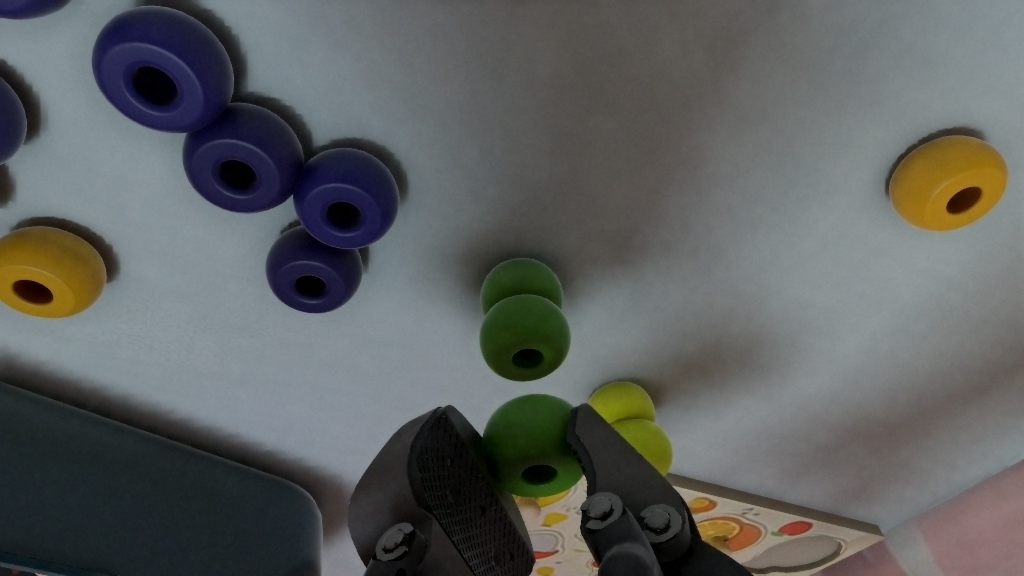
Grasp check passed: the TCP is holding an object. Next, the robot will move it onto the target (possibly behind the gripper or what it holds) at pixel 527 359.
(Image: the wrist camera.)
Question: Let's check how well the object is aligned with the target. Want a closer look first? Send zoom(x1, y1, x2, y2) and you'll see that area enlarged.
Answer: zoom(420, 310, 640, 530)
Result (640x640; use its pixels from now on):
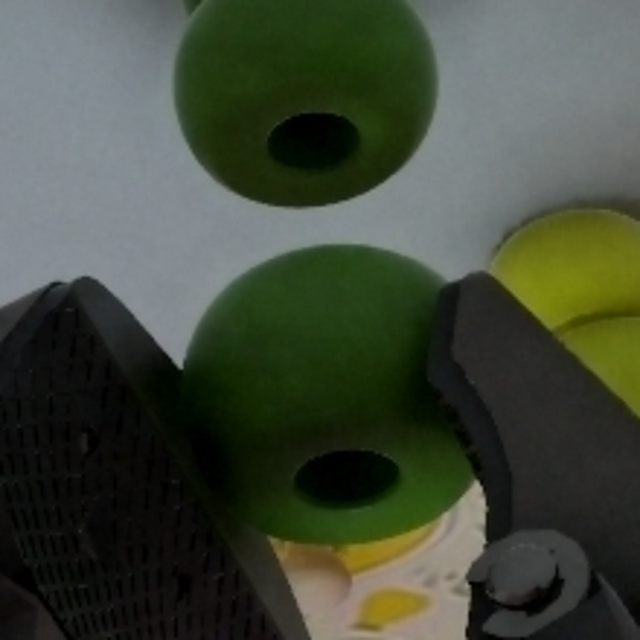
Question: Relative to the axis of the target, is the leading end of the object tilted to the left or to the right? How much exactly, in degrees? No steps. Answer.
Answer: 1° right
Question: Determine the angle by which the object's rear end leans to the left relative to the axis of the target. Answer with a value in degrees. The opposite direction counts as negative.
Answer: 1
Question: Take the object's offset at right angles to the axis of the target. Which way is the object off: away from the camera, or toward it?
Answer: toward
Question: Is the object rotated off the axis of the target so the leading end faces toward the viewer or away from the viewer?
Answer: away
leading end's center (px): [331, 315]
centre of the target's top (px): [313, 145]
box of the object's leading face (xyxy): [203, 233, 456, 389]
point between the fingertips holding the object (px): [342, 351]
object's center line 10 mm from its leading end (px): [339, 400]
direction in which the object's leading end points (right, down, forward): [-0.05, -0.66, 0.75]
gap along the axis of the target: 24 mm
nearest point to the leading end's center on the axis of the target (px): [337, 325]
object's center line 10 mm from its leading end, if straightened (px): [342, 401]
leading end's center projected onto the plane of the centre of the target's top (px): [307, 134]
